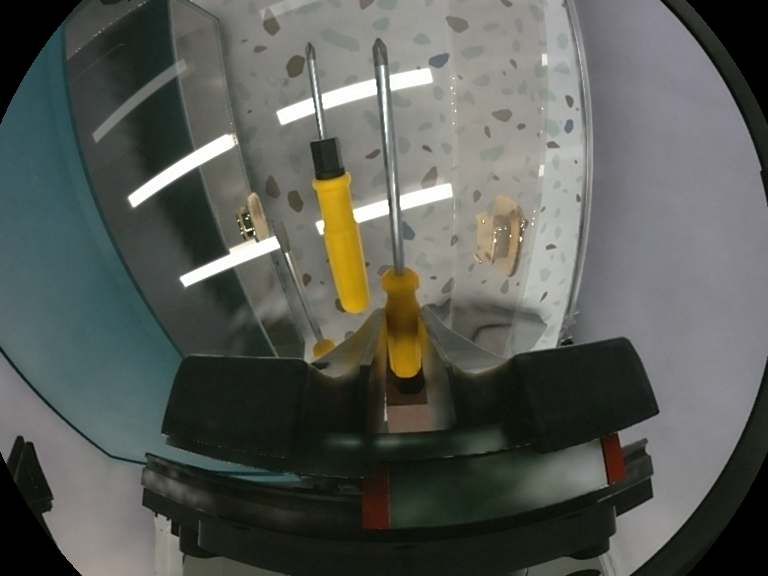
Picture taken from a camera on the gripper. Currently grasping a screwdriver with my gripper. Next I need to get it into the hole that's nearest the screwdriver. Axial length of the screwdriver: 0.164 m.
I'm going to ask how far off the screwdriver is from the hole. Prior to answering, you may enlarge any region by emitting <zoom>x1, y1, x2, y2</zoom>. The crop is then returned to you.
<zoom>340, 270, 480, 410</zoom>
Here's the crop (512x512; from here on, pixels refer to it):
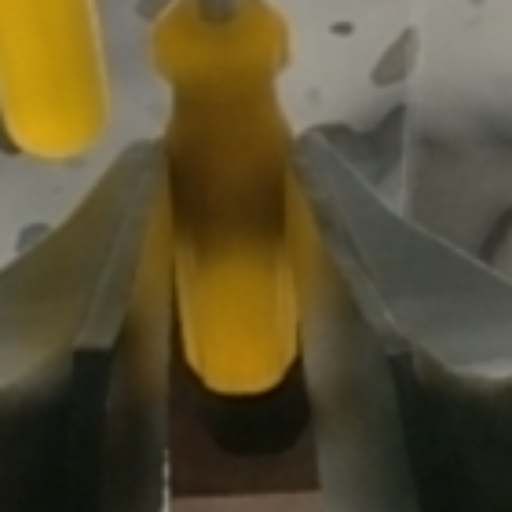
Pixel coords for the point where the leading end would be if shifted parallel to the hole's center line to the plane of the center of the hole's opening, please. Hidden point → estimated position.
[242, 374]
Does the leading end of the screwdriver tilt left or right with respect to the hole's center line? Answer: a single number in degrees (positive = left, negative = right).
-1
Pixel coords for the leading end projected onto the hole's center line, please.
[255, 392]
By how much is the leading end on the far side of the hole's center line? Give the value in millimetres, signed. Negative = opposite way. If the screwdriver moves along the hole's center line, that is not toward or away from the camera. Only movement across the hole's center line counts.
8
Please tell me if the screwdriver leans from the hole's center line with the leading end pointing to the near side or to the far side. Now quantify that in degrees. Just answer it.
0°
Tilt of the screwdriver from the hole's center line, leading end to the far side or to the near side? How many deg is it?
0°
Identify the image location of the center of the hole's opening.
[255, 410]
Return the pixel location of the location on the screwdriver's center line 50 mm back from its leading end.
[226, 126]
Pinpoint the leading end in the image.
[241, 356]
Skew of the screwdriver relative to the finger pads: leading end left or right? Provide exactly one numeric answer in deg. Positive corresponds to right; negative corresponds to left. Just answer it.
0
